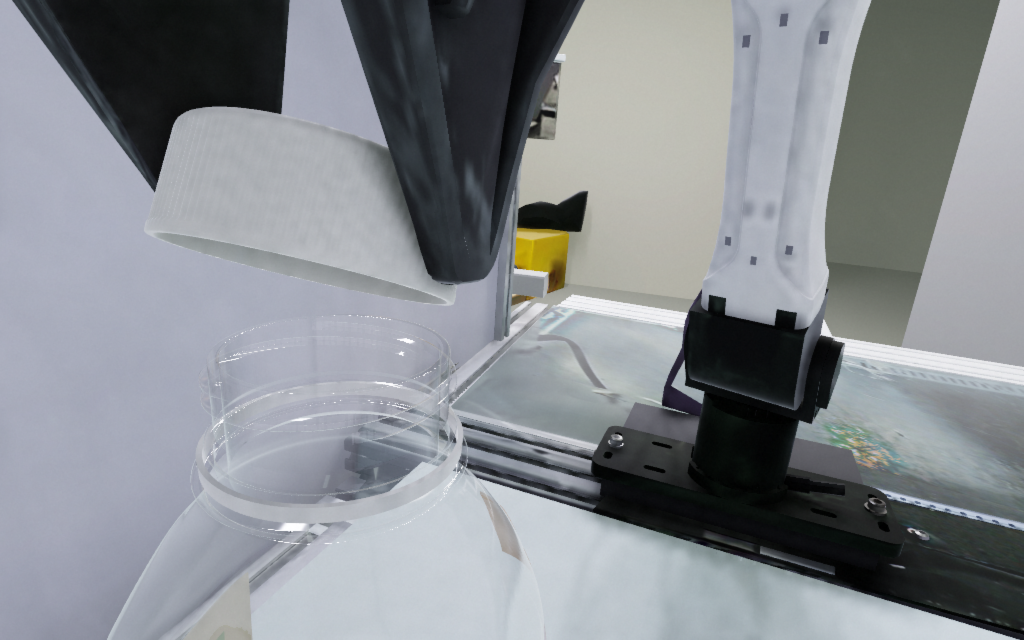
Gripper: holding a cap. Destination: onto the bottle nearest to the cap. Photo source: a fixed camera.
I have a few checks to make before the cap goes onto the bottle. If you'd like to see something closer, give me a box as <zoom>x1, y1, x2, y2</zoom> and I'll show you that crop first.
<zoom>40, 20, 620, 600</zoom>
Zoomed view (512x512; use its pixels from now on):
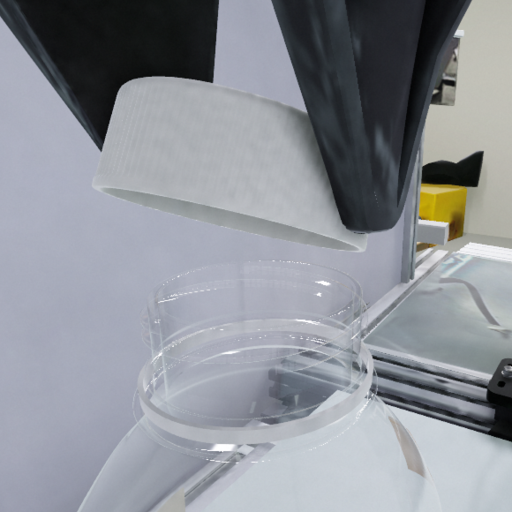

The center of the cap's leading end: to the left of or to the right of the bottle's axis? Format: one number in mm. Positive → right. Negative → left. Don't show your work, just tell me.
-3.1

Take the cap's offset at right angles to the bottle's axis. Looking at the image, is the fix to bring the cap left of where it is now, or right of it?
The fix is to bring it right.

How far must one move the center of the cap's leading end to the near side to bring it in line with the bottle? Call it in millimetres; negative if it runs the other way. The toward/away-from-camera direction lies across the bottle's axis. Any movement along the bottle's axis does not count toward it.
-3.5

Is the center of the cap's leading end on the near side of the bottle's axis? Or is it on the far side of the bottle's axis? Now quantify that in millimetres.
3.5 mm to the near side

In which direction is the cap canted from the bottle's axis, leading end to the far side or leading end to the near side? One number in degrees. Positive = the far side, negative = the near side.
-17

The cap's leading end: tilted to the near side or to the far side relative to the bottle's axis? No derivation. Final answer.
Near side

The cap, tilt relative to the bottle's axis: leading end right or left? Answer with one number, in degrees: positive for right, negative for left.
-14

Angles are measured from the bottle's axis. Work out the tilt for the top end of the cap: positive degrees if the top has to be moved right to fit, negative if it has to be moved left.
-14°
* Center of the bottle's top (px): (261,288)
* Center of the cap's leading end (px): (240,224)
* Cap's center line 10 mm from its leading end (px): (253,166)
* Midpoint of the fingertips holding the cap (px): (225,197)
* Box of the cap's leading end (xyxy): [91, 185, 365, 252]
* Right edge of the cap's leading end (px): (362,252)
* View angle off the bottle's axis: 70 degrees
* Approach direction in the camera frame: [-0.07, 0.95, 0.29]
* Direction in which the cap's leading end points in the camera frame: [-0.21, 0.98, -0.06]
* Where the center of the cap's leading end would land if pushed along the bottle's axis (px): (243,295)
